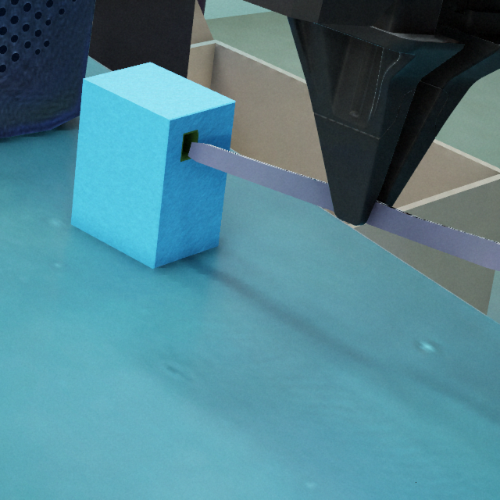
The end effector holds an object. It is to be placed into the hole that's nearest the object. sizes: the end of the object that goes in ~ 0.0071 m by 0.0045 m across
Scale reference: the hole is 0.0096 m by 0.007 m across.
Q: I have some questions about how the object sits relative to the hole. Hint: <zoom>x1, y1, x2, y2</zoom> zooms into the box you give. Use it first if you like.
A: <zoom>160, 80, 260, 180</zoom>
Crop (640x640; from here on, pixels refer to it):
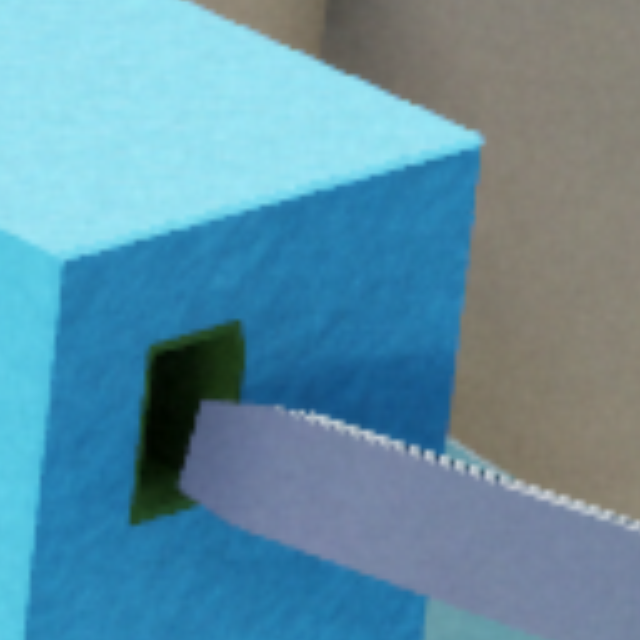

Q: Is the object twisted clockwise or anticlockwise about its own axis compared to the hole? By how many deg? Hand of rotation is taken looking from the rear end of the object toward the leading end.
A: clockwise, 19°

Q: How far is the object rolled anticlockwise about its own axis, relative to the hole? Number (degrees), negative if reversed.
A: -19

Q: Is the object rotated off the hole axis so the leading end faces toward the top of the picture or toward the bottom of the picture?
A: down

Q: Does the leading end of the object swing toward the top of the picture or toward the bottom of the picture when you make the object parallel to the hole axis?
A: up

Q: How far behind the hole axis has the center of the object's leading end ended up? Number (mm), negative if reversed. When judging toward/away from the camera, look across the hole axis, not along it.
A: -0.2

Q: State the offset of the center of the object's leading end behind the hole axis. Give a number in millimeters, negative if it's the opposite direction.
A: -0.2

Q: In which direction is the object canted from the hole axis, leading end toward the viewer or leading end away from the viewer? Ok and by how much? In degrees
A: away, 1°

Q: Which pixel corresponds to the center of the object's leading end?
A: [213, 448]

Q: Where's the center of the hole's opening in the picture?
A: [189, 421]

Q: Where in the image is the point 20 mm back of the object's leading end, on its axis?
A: [479, 543]

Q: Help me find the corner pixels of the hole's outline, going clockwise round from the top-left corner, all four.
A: [153, 354], [242, 329], [224, 487], [135, 514]

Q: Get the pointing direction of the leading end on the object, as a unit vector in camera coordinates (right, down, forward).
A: [-0.74, -0.29, 0.60]

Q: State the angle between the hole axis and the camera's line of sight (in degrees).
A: 51°

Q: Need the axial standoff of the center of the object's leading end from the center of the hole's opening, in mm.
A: 2.5 mm

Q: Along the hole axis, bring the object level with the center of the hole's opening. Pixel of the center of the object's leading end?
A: [181, 433]
